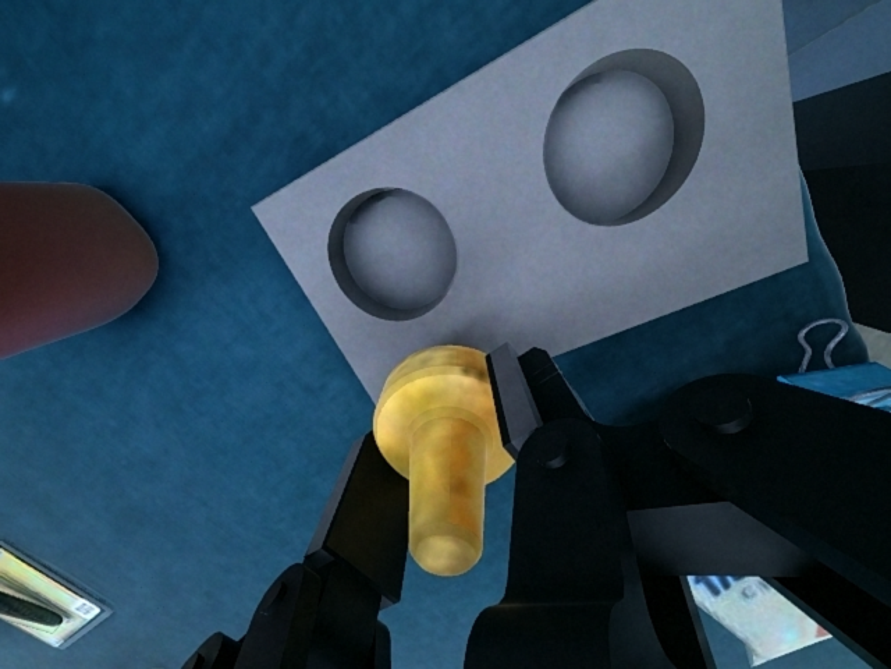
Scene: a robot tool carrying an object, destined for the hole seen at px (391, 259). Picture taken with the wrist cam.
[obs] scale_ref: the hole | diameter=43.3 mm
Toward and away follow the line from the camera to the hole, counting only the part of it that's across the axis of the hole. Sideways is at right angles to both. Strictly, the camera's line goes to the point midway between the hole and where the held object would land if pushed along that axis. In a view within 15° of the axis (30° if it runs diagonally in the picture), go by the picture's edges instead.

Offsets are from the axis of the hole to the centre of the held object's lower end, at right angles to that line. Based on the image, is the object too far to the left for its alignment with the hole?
No
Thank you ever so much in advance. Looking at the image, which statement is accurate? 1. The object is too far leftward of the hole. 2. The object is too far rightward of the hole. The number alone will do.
2
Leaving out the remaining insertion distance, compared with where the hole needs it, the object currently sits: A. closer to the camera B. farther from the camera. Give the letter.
B
